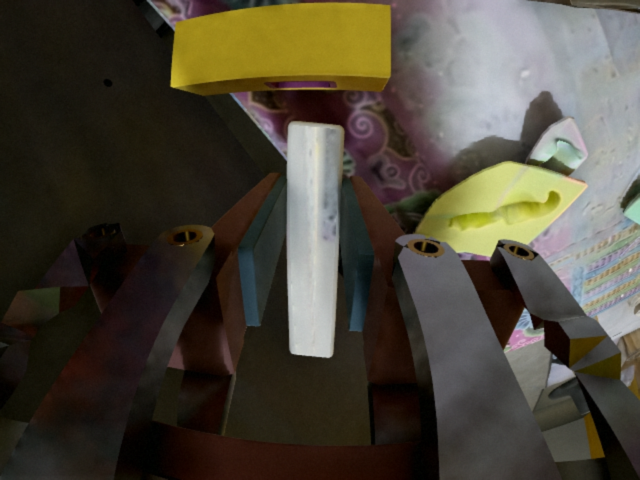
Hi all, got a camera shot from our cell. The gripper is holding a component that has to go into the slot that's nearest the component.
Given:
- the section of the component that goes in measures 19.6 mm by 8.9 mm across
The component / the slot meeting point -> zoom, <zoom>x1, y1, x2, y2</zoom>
<zoom>110, 40, 420, 350</zoom>
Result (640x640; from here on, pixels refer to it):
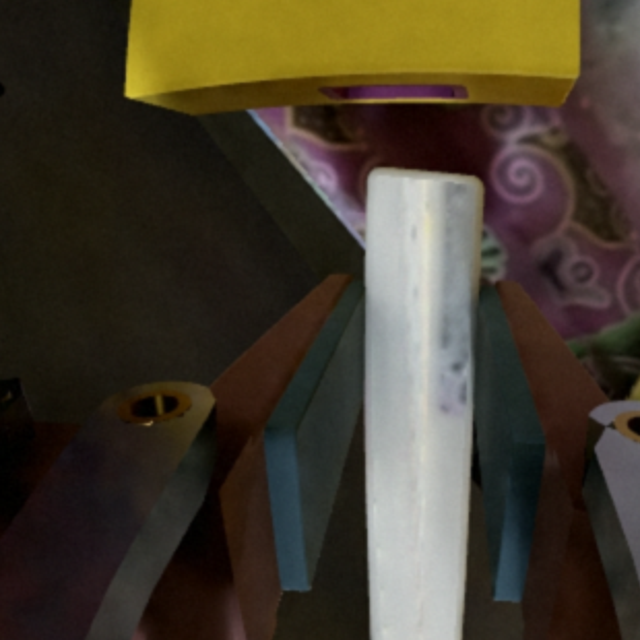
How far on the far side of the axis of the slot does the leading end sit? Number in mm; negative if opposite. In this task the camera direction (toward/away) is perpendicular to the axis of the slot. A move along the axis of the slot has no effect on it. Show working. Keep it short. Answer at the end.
Leading end at [424, 169], slot at [394, 92]
Gap along the axis ≈ 14.7 mm
Pushed straight in, it lands at [427, 87]
Its miss has a component of 5.4 px toward the camera
Scale that way ≈ 1.14 px/mm
Offset = 5.4 / 1.14 = 4.7 mm
Final answer: -4.7
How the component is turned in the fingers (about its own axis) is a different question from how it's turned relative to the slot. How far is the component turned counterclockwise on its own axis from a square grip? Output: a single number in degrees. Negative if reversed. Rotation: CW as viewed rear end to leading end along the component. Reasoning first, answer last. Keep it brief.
Across its leading end, its midline runs from [371, 168] to [478, 171]
Square in the fingers, that would run from [370, 168] to [478, 171]
So it's rolled about 1° counterclockwise
Final answer: 1
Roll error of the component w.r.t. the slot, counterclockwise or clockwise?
clockwise
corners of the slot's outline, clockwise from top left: [329, 88], [451, 85], [455, 97], [343, 98]
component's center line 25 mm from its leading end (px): [419, 311]
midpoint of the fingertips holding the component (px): [421, 336]
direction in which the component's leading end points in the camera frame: [0.04, -0.95, -0.30]
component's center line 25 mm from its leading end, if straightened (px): [420, 311]
